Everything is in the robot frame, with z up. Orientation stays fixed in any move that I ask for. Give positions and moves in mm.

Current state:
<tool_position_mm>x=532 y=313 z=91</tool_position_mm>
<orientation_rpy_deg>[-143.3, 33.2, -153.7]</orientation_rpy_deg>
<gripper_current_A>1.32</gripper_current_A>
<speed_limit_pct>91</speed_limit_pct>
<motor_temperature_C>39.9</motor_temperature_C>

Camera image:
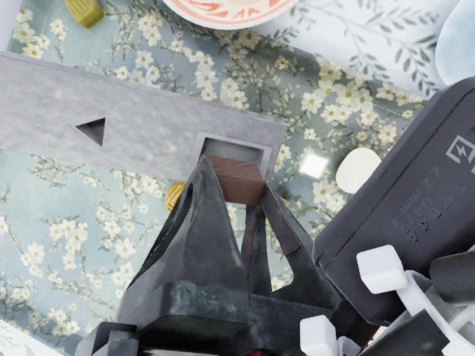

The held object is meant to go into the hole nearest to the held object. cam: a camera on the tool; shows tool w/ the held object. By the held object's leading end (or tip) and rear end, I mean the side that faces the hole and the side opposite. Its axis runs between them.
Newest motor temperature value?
39.9 C
